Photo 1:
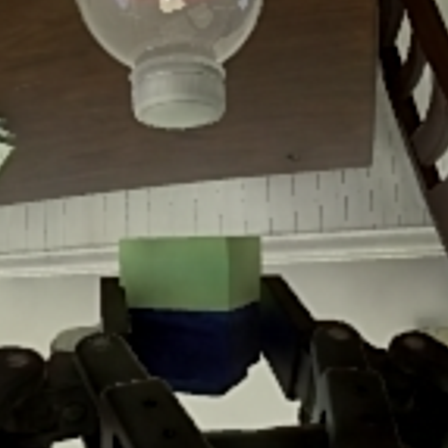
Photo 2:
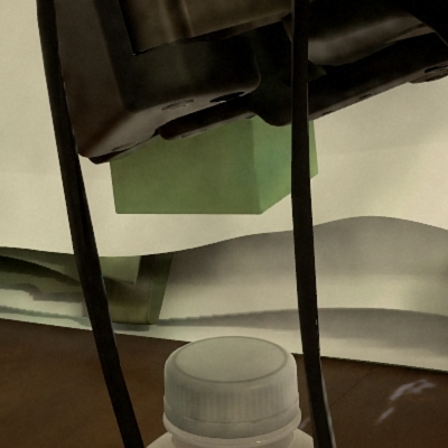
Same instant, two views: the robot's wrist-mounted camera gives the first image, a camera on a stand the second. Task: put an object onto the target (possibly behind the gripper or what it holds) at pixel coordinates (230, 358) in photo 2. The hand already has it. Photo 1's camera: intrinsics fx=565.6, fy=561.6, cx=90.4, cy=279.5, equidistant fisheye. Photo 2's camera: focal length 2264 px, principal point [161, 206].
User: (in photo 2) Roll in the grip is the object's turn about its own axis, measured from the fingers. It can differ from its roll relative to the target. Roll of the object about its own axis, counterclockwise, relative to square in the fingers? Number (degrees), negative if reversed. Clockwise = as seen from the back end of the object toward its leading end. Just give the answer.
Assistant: 33
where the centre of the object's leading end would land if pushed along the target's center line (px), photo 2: [223, 362]
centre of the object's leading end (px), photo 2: [218, 193]
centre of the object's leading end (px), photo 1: [193, 236]
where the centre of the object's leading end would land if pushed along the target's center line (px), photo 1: [186, 114]

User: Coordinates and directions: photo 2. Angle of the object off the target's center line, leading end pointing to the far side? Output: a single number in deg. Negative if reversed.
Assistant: -6

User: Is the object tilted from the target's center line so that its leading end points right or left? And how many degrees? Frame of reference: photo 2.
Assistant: 4° right
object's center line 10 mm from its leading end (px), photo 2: [213, 146]
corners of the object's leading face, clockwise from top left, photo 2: [114, 214], [179, 174], [319, 174], [261, 215]
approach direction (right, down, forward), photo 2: [0.04, 0.94, 0.34]
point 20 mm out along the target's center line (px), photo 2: [227, 270]
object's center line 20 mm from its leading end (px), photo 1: [194, 305]

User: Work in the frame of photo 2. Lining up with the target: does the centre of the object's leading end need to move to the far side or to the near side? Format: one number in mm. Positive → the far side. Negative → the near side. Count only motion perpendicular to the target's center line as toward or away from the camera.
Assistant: 1.7

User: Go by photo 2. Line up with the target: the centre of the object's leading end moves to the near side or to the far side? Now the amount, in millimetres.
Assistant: 1.7 mm to the far side
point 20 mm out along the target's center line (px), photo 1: [183, 179]
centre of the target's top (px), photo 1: [180, 115]

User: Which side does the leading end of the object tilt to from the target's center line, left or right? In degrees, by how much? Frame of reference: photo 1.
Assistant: 1° right

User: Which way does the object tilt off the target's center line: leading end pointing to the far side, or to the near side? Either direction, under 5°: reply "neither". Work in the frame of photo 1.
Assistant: near side
